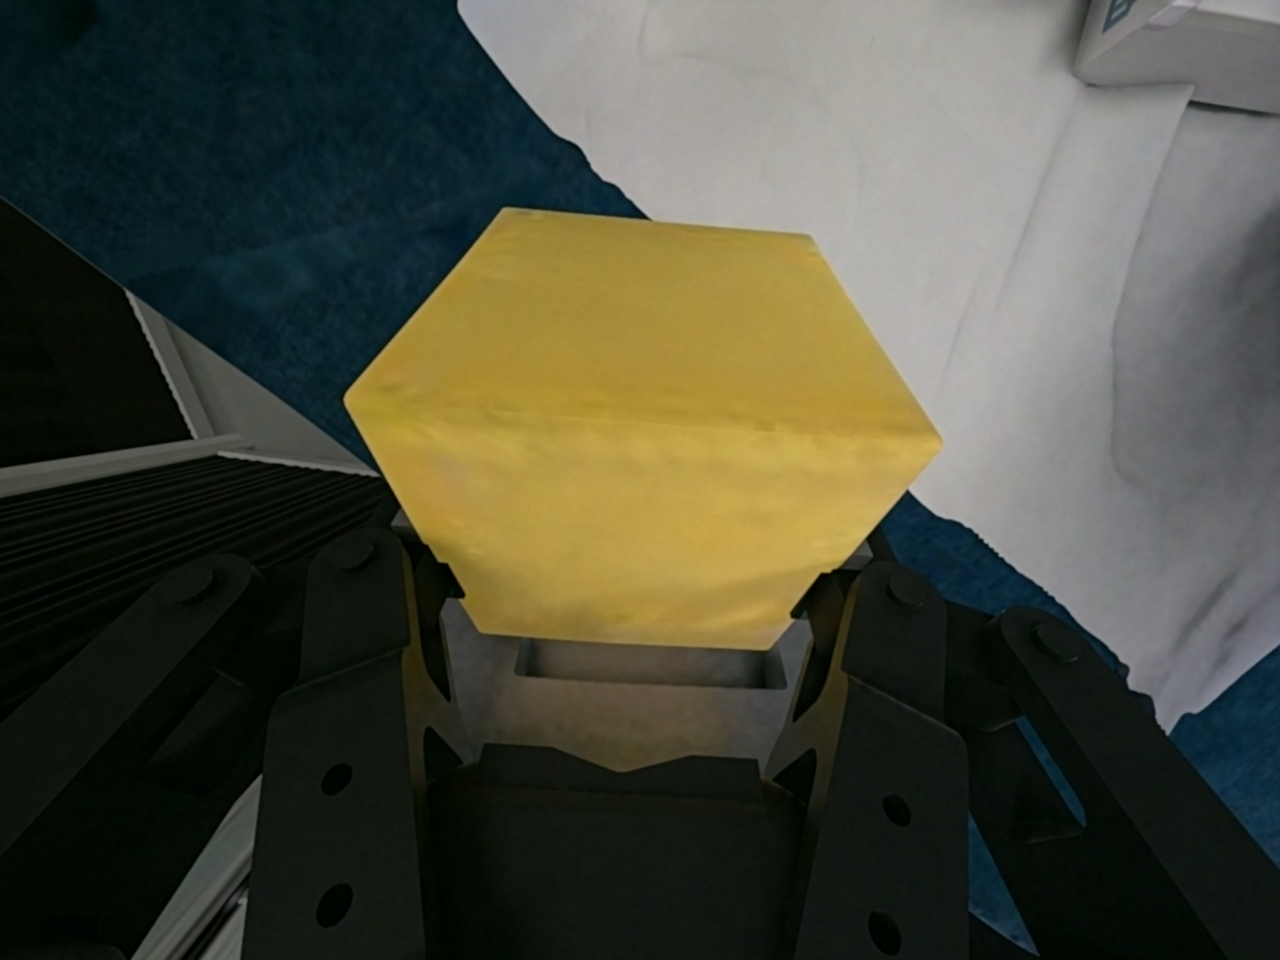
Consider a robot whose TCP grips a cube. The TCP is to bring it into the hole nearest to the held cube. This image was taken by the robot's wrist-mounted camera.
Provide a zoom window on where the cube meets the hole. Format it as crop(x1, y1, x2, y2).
crop(300, 150, 990, 840)
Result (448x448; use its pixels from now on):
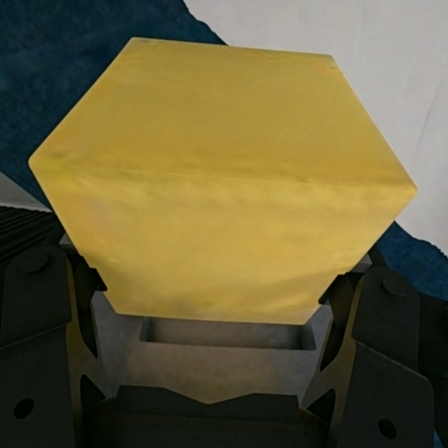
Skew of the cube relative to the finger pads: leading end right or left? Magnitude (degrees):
left, 1°
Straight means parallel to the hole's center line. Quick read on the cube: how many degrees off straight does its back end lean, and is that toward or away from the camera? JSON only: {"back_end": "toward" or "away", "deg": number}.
{"back_end": "toward", "deg": 8}
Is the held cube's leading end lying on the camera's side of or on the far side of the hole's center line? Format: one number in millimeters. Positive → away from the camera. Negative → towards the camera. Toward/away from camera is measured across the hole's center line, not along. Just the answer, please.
-4.3
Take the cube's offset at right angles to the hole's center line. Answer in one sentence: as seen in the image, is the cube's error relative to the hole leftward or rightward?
Its error is leftward.
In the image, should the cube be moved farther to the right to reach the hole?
Yes
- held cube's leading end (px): [215, 244]
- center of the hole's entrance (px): [229, 273]
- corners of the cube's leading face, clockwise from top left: [154, 185], [283, 195], [304, 328], [115, 315]
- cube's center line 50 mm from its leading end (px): [224, 153]
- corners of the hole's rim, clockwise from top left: [169, 220], [288, 228], [317, 352], [137, 342]
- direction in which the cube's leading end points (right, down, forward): [-0.07, 0.66, 0.75]
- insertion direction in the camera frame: [-0.07, 0.76, 0.65]
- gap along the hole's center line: 26.1 mm
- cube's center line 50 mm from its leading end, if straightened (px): [224, 142]
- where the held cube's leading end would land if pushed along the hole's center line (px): [212, 278]
